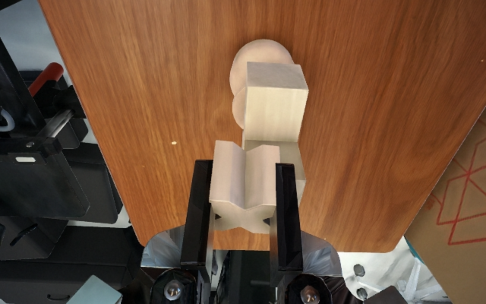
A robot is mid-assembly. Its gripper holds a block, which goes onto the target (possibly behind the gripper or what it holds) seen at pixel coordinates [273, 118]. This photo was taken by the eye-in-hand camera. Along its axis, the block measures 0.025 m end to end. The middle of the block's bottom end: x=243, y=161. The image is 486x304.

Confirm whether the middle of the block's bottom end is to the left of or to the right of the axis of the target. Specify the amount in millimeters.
14.2 mm left
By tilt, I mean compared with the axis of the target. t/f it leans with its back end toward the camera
false
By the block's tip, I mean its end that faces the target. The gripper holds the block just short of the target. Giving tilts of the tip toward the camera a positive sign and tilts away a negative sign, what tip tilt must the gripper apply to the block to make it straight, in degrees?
-11°
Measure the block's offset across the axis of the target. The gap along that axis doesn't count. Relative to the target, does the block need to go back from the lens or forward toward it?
Back from the lens, 5.7 mm.
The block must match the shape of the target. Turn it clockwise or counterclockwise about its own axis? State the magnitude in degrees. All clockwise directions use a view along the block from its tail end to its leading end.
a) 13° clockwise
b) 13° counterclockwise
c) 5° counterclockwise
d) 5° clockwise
c
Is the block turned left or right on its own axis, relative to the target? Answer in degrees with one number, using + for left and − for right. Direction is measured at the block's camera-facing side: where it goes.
-5
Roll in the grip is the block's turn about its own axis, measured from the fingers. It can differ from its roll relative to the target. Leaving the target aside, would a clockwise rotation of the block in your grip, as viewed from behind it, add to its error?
Yes
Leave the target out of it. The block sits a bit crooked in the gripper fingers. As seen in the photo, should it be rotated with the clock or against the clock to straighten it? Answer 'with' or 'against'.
against
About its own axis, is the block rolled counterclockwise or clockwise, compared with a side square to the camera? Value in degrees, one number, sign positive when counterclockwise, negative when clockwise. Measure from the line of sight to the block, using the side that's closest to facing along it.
-6
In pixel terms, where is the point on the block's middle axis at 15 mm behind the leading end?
x=242, y=194
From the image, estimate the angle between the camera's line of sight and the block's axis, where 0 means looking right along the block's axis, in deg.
54
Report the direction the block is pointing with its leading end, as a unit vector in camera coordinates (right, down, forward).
[0.03, -0.79, 0.61]
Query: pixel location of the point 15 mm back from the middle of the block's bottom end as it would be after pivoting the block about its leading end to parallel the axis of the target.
x=242, y=189
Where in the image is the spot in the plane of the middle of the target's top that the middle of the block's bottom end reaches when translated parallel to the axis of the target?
x=245, y=110
